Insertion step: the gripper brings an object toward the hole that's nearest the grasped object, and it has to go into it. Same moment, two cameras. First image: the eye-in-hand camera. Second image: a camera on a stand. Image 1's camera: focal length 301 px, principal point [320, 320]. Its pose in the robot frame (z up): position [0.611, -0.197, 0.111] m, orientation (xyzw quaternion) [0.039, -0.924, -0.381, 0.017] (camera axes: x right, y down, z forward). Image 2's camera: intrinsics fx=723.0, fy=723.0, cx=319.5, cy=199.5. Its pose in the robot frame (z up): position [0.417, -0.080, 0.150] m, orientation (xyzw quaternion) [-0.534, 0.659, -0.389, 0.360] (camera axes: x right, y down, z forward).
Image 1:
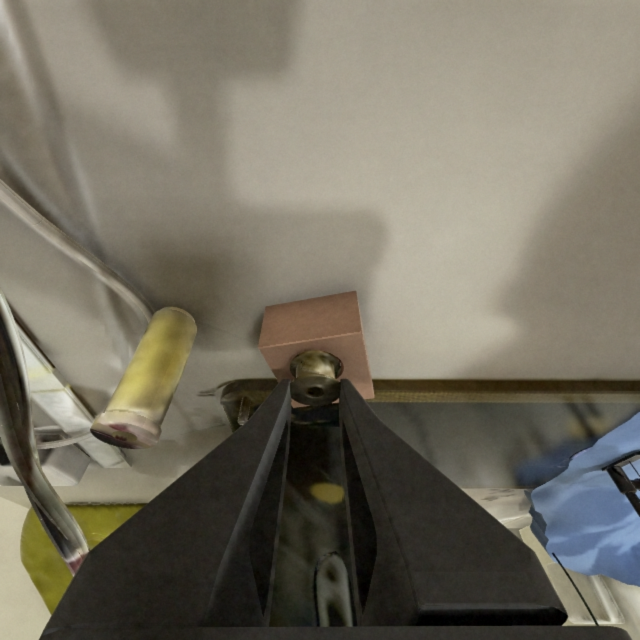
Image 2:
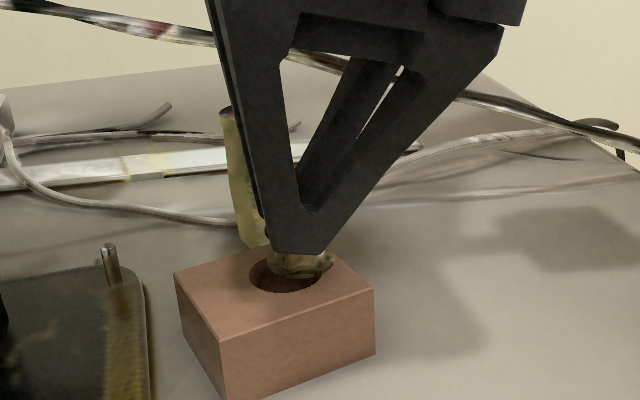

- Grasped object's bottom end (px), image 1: [315, 366]
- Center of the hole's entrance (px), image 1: [316, 368]
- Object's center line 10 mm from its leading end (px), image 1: [315, 388]
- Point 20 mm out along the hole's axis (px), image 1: [316, 413]
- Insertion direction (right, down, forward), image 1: [0.00, -0.71, 0.71]
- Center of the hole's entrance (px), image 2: [285, 272]
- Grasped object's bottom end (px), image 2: [300, 260]
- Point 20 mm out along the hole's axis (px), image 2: [280, 213]
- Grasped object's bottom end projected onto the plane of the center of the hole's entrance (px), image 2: [301, 268]
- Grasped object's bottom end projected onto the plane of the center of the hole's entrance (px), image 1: [315, 361]

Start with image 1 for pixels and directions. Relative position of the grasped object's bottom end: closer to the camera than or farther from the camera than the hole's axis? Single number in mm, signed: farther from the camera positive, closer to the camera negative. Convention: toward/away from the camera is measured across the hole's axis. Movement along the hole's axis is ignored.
-5.0

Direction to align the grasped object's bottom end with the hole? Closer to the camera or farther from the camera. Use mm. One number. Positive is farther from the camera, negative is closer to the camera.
5.0
